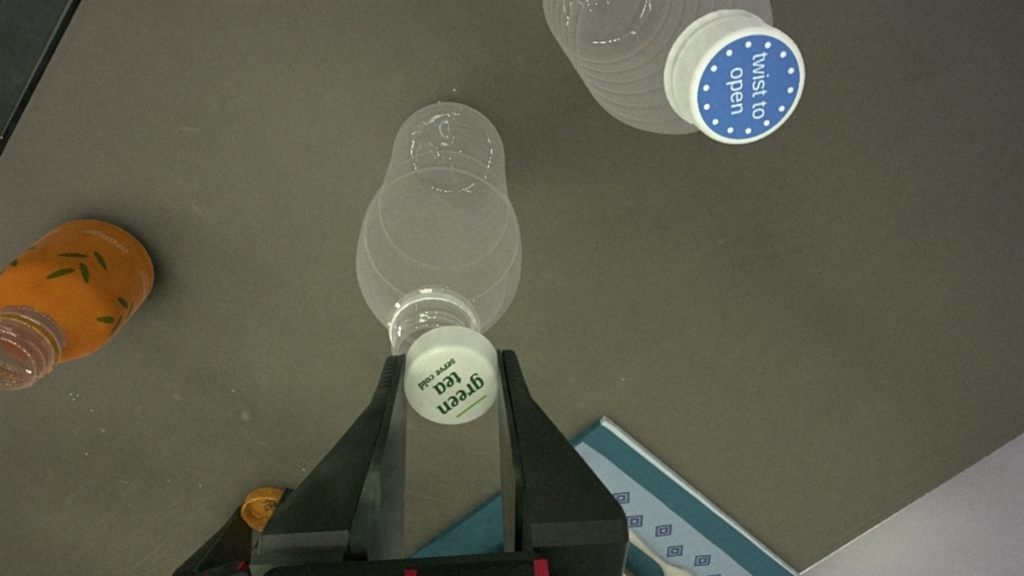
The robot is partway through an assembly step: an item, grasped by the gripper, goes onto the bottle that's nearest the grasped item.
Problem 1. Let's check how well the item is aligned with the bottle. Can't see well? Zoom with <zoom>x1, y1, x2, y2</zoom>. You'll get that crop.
<zoom>340, 270, 520, 450</zoom>
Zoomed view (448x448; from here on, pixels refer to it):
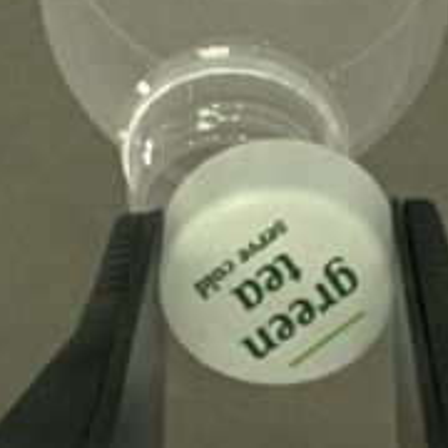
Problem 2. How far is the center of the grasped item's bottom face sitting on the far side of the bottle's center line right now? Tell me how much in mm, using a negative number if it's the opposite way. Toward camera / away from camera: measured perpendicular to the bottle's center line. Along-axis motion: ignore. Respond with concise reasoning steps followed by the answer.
Leading end at (279, 238), bottle at (228, 214)
Gap along the axis ≈ 1.3 mm
Pushed straight on, it lands at (279, 232)
Its miss has a component of 15.5 px to the far side
Scale that way ≈ 6.12 px/mm
Offset = 15.5 / 6.12 = 2.5 mm
Final answer: +2.5
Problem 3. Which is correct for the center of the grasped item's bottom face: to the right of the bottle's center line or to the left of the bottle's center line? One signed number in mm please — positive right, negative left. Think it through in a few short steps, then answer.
Leading end at (279, 238), bottle at (228, 214)
Gap along the axis ≈ 1.3 mm
Pushed straight on, it lands at (279, 232)
Its miss has a component of 52.6 px right
Scale that way ≈ 7.63 px/mm
Offset = 52.6 / 7.63 = 6.9 mm
Final answer: +6.9
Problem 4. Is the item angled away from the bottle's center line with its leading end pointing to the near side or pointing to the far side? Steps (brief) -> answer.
If it were straight, the item would be seen about 37° from end-on
It's seen about 33° from end-on
Its rear end leans 37 - 33 = 4° to the near side, so its leading end points to the far side
Final answer: Far side
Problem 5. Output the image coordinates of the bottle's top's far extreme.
(224, 289)
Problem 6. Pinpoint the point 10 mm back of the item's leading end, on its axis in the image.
(278, 281)
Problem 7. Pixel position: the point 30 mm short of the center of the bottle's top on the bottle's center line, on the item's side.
(214, 370)
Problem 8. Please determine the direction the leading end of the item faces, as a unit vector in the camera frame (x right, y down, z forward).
[-0.07, -0.43, 0.90]
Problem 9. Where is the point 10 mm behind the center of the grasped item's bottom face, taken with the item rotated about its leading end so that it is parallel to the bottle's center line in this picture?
(277, 287)
